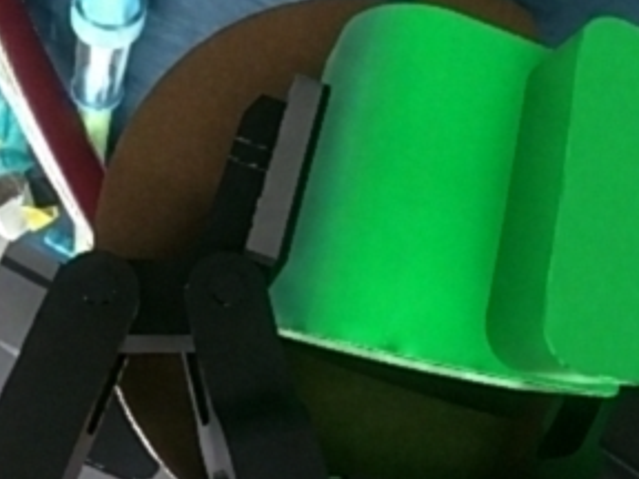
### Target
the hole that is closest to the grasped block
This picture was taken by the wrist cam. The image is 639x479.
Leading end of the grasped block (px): [422, 227]
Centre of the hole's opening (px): [430, 258]
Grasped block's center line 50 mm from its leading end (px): [532, 171]
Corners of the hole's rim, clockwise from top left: [346, 97], [557, 194], [519, 422], [258, 335]
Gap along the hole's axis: 7.4 mm
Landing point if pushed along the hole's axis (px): [409, 237]

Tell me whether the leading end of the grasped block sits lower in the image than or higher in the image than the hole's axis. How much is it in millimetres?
Higher, 4.5 mm

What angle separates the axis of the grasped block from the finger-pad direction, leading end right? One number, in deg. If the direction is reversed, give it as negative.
1.4

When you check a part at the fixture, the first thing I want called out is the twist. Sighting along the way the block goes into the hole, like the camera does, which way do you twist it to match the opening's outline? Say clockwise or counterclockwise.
clockwise

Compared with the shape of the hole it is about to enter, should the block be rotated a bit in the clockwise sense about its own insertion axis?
Yes

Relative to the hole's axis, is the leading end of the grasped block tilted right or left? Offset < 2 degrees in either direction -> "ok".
Right

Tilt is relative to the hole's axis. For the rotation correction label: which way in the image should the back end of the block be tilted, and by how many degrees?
Right, 4.6°

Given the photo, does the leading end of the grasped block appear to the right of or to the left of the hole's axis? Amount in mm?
Left, 5.2 mm

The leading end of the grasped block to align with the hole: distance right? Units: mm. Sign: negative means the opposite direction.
5.2

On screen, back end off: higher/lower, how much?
Lower, 9.5°

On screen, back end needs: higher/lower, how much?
Higher, 9.5°
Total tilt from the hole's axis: 10.6 degrees
